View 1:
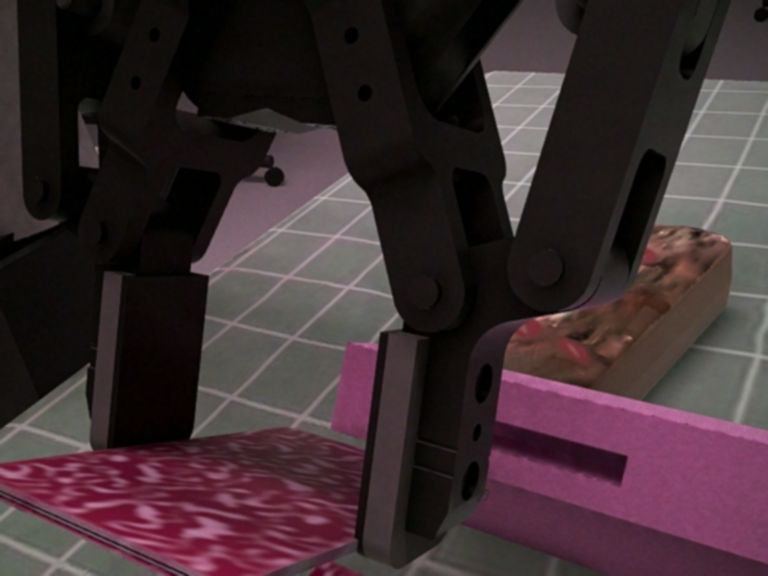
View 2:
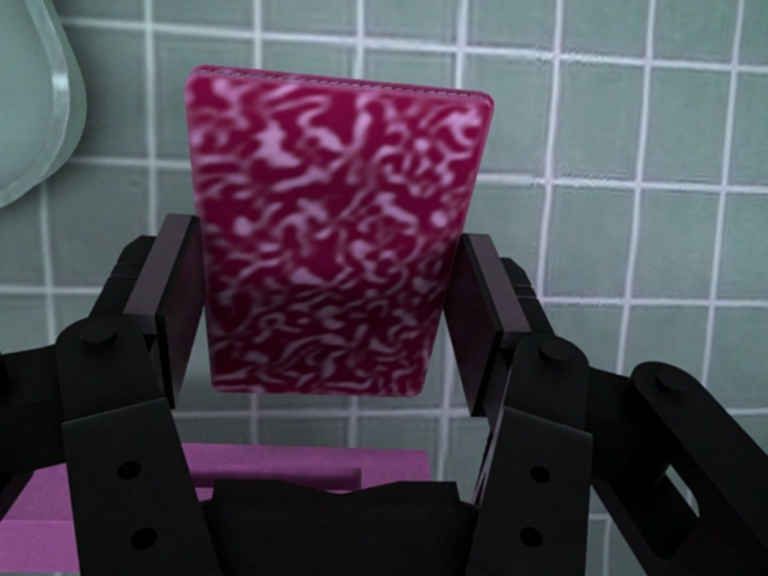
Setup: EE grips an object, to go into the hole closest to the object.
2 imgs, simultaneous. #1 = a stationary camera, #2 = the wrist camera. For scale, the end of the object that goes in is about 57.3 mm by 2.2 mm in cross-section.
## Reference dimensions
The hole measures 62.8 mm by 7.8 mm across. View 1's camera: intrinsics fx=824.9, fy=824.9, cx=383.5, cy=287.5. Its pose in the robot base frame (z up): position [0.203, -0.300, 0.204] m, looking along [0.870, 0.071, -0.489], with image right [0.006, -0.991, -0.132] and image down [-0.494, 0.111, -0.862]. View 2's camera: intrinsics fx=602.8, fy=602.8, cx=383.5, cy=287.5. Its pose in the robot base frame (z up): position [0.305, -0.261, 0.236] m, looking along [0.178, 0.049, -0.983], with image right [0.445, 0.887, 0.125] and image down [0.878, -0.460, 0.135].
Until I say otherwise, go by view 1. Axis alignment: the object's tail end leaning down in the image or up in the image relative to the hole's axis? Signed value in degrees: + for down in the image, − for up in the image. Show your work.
Leading end at [383, 459]
50 mm back along its center line: [246, 489]
If it were straight, that would be at [245, 484]
The difference has a component of 5.5 px down in the image
At about 5.6 px/mm, that's 5.5 / 5.6 = 1.0 mm
Its tail end leans asin(1.0 / 50) = 1° that way, so its leading end points up in the image
Answer: +1

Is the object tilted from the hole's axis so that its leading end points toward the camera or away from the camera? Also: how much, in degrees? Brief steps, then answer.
If it were straight, the object would be seen about 31° from end-on
It's seen about 31° from end-on
Its tail end leans 31 - 31 = 0°
Answer: 0°

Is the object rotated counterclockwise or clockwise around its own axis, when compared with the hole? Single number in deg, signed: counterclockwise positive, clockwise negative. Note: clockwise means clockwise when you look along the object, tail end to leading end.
0

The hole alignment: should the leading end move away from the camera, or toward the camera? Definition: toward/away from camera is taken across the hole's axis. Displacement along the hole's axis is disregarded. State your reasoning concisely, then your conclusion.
View 1: leading end at [383, 459], hole at [504, 438]
View 2: leading end at [318, 392], hole at [257, 477]
Let g be the gap along the axis, d the offset away from view 1's camera, and s the offset downward in view 1
s ≈ -0.1 mm
In view 1 it looks 28.6 mm out along the axis: 0.38 g + 0.92 d = 28.6
In view 2 it looks 21.3 mm out along the axis: 0.51 g + 0.27 d + 0.81 s = 21.3
Solving: g = 32.6 mm, d = 17.6 mm
Answer: Toward

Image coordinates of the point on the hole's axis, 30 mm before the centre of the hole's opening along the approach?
[453, 447]

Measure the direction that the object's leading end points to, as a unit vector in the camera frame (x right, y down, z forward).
[0.50, 0.07, 0.86]

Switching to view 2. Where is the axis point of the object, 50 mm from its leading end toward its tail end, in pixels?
[331, 248]

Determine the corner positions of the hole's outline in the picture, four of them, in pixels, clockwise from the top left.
[151, 462], [361, 468], [362, 490], [145, 486]

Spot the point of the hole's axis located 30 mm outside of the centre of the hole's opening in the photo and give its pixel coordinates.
[257, 416]

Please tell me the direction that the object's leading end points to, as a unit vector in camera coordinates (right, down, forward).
[-0.13, 0.75, 0.64]

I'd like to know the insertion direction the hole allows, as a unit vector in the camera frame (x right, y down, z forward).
[-0.14, 0.74, 0.66]

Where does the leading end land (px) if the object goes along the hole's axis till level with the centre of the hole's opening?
[311, 458]

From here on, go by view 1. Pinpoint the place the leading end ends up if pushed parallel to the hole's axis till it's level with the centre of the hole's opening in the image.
[444, 448]

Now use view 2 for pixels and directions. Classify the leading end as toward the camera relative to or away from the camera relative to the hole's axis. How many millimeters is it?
Away, 6.7 mm

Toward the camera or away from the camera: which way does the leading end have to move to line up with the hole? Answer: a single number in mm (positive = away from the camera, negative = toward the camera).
-6.7
